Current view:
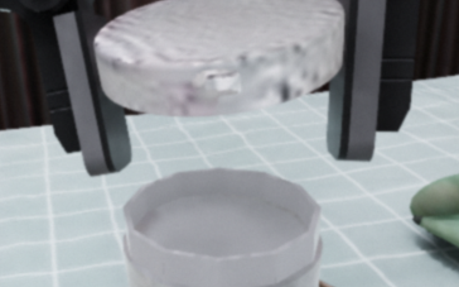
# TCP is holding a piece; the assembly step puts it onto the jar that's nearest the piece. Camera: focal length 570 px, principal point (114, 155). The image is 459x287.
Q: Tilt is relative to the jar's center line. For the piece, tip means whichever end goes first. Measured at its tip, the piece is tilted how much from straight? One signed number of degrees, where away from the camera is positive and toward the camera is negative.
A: +7°

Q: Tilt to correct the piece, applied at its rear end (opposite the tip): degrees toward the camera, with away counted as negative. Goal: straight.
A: -7°

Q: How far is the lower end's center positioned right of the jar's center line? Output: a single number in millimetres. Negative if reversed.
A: 0

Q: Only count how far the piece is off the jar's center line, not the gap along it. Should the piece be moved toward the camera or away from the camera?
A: toward the camera

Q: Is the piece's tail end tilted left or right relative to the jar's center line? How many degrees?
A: Left, 4°

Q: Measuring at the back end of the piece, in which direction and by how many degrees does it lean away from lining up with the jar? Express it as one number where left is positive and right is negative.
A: +4°
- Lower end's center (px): (217, 65)
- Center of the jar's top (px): (218, 207)
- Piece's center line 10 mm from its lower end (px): (213, 22)
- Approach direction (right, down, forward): [0.09, 0.92, 0.38]
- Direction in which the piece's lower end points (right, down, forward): [0.17, 0.87, 0.47]
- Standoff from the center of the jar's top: 36 mm
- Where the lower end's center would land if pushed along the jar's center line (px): (219, 202)
